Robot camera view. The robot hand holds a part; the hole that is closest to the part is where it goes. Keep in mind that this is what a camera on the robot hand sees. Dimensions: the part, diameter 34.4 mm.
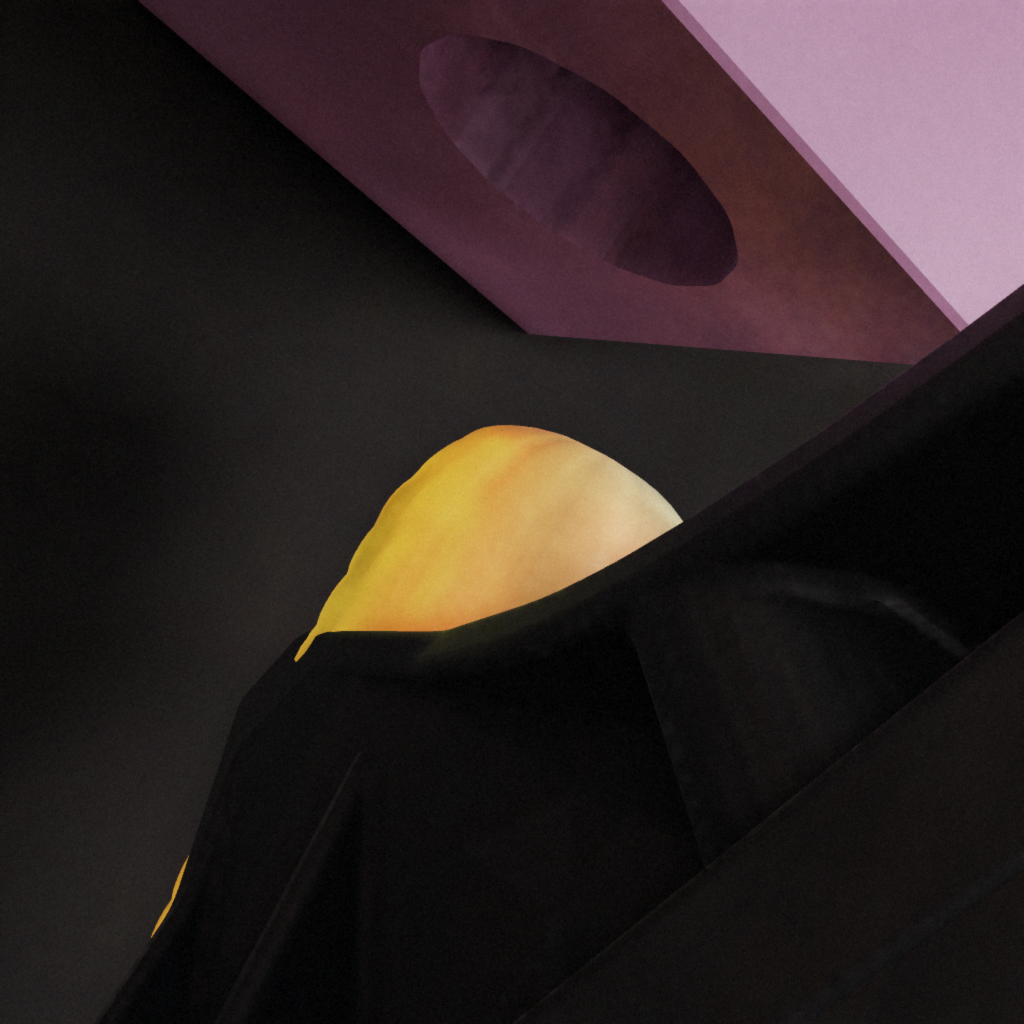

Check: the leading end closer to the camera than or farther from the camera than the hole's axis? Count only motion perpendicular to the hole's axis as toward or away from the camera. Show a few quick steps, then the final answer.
Leading end at [608, 457], hole at [574, 171]
Gap along the axis ≈ 21.9 mm
Pushed straight in, it lands at [724, 279]
Its miss has a component of 6.2 px farther from the camera
Scale that way ≈ 3.73 px/mm
Offset = 6.2 / 3.73 = 1.7 mm
So: farther
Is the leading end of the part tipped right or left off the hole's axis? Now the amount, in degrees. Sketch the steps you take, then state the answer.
Leading end at [608, 457]
10 mm back along its center line: [558, 544]
If it were straight, that would be at [554, 541]
The difference has a component of 5.2 px right
At about 10.11 px/mm, that's 5.2 / 10.11 = 0.5 mm
Its tail end leans asin(0.5 / 10) = 3° that way, so its leading end points left
So: left, 3 degrees
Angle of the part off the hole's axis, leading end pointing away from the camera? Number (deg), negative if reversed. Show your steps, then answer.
Leading end at [608, 457]
10 mm back along its center line: [558, 544]
If it were straight, that would be at [554, 541]
The difference has a component of 0.8 px farther from the camera
At about 1.46 px/mm, that's 0.8 / 1.46 = 0.5 mm
Its tail end leans asin(0.5 / 10) = 3° that way, so its leading end points closer to the camera
So: -3
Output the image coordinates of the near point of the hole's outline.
[607, 91]
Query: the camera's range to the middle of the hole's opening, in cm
12.7 cm
